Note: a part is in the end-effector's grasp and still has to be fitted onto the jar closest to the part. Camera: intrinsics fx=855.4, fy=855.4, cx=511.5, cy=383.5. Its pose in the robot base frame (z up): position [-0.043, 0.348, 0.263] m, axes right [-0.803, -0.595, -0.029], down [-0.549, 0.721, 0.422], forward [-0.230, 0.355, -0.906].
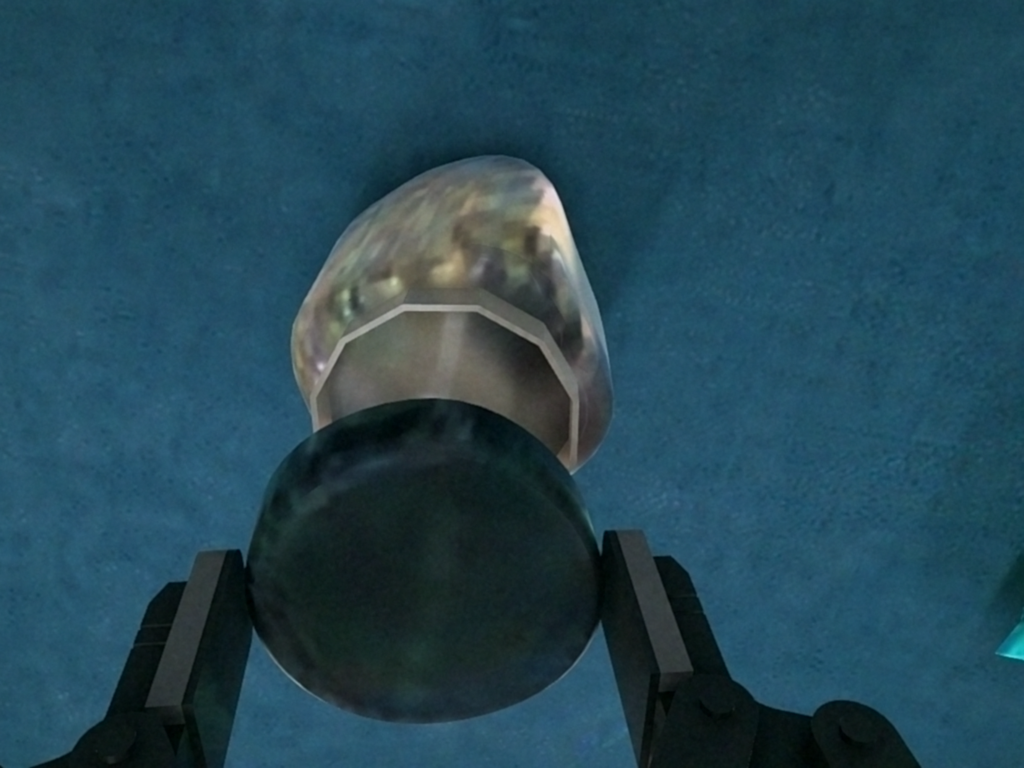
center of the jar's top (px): (444, 430)
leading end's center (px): (429, 549)
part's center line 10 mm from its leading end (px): (430, 584)
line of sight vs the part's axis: 39.5 degrees
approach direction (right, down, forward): [0.03, -0.42, 0.91]
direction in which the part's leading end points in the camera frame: [-0.10, -0.48, 0.87]
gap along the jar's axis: 32.4 mm
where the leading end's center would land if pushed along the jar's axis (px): (446, 464)
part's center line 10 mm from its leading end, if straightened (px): (423, 581)
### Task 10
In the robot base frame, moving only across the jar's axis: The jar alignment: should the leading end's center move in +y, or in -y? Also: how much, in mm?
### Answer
7.1 mm -y
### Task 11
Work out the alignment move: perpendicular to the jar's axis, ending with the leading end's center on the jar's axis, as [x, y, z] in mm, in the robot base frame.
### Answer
[5.3, -7.1, 0.0]
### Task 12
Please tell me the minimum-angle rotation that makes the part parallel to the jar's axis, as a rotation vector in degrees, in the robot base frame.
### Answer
[-1, 8, 0]
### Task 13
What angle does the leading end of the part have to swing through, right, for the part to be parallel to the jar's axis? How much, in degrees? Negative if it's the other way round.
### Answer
+8.0
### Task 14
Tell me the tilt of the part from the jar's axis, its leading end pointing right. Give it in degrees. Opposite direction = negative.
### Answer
-8.0
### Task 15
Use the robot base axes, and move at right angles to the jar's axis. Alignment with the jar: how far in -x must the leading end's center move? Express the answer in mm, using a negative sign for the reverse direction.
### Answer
-5.3
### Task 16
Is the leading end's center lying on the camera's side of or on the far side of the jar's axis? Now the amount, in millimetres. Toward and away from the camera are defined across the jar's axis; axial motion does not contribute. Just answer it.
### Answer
8.7 mm to the far side
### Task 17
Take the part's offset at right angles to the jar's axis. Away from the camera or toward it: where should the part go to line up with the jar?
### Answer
Toward it
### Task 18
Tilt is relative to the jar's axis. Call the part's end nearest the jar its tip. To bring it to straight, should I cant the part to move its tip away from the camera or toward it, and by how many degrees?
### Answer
Tip away from the camera, 2.2°
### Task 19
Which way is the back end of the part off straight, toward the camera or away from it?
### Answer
Away from the camera, by 2.2°.
